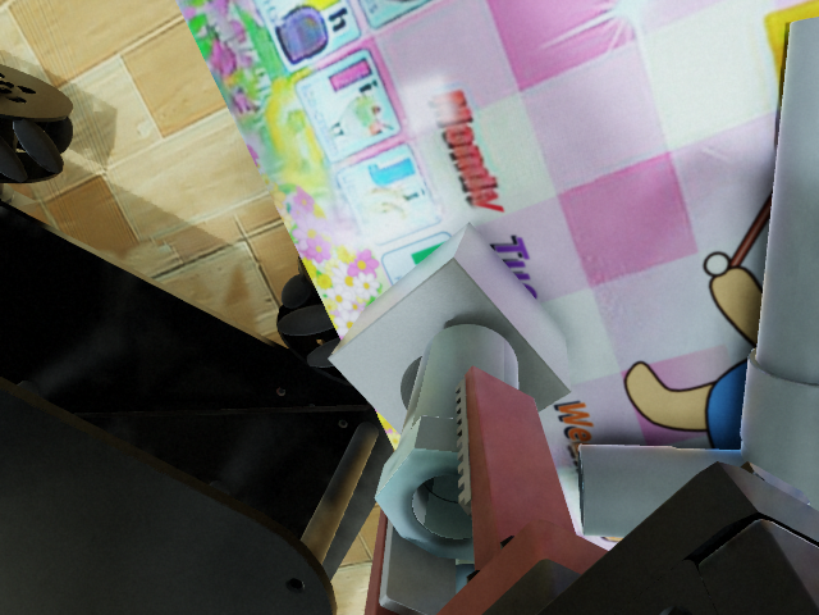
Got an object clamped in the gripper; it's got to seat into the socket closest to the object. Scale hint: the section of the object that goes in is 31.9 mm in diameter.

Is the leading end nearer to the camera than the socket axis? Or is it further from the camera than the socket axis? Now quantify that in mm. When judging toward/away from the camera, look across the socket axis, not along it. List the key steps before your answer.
Leading end at (468, 367), socket at (447, 394)
Gap along the axis ≈ 11.4 mm
Pushed straight in, it lands at (472, 352)
Its miss has a component of 46.7 px nearer to the camera
Scale that way ≈ 2.46 px/mm
Offset = 46.7 / 2.46 = 19.0 mm
Answer: nearer, 19.0 mm
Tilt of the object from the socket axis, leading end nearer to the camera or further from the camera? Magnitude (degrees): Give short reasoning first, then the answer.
If it were straight, the object would be seen about 28° from end-on
It's seen about 30° from end-on
Its tail end leans 30 - 28 = 2° further from the camera, so its leading end points nearer to the camera
Answer: nearer, 2°
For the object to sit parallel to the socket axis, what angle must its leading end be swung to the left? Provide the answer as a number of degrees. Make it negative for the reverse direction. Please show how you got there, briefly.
Leading end at (468, 367)
50 mm back along its center line: (457, 467)
If it were straight, that would be at (447, 459)
The difference has a component of 11.5 px to the right
At about 4.0 px/mm, that's 11.5 / 4.0 = 2.9 mm
Its tail end leans asin(2.9 / 50) = 3° that way, so its leading end points to the left
Answer: -3
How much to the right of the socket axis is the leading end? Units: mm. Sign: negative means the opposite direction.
4.9
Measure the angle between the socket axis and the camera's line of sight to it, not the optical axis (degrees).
31°
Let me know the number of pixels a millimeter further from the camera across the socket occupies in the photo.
2.4
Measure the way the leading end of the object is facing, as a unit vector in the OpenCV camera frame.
[0.15, -0.41, 0.90]
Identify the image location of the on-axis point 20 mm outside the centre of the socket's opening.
(438, 424)
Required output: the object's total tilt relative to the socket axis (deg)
4°
